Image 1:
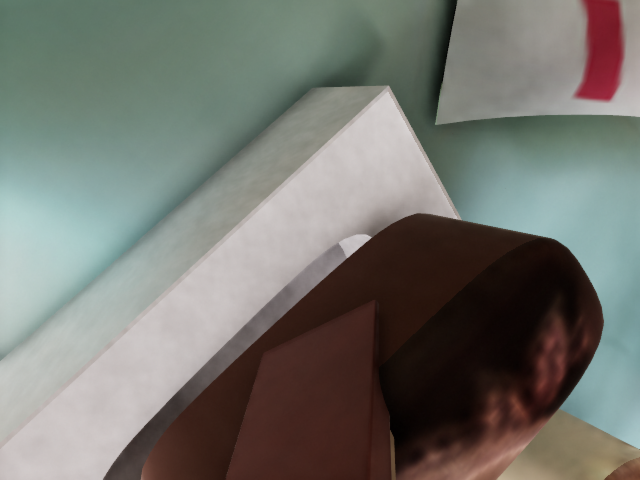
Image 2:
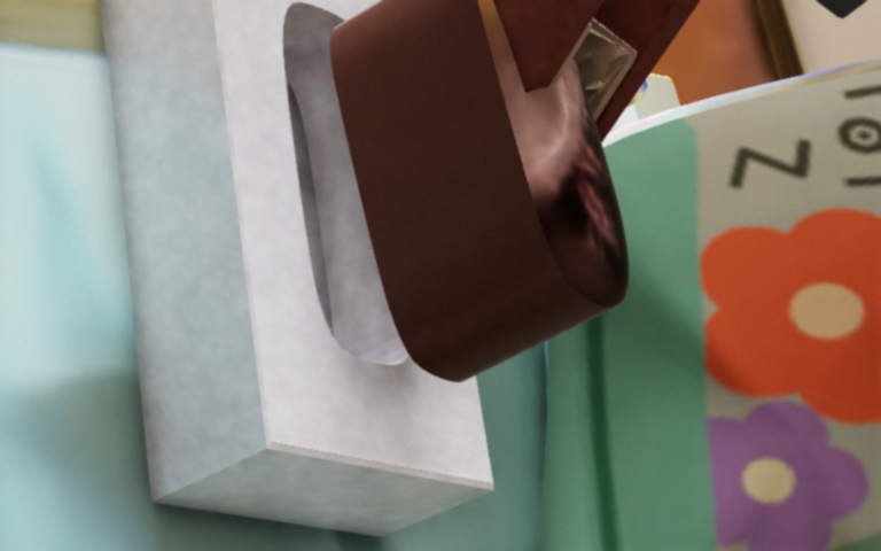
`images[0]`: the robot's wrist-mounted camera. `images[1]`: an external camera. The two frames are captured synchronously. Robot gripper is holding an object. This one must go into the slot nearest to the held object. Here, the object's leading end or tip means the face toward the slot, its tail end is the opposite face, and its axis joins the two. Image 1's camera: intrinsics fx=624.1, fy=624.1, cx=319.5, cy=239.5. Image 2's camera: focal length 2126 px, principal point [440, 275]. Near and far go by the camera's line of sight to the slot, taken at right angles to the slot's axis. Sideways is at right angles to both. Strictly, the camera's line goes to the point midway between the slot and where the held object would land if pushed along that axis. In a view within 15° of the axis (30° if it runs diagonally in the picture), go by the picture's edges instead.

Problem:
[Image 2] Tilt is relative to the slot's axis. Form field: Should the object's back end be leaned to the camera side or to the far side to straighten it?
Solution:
The back end should be leaned 9° to the camera side.
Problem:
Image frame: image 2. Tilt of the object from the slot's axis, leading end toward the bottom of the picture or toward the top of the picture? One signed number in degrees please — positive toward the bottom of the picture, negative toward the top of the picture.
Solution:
0
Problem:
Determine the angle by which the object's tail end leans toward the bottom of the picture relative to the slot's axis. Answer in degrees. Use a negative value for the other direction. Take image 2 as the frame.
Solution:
0
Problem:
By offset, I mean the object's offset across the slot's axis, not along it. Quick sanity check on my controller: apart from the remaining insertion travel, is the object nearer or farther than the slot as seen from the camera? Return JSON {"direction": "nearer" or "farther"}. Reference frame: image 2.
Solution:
{"direction": "nearer"}
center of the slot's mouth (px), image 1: [265, 386]
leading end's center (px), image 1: [318, 369]
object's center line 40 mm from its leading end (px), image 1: [423, 463]
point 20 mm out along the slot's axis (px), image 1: [313, 427]
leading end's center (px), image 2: [398, 200]
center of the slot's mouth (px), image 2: [347, 179]
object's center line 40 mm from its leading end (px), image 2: [560, 110]
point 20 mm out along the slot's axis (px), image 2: [417, 140]
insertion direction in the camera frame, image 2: [-0.73, 0.36, 0.58]
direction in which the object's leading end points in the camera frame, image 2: [-0.79, 0.42, 0.45]
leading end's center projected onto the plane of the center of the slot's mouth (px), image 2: [358, 221]
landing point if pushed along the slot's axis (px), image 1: [291, 350]
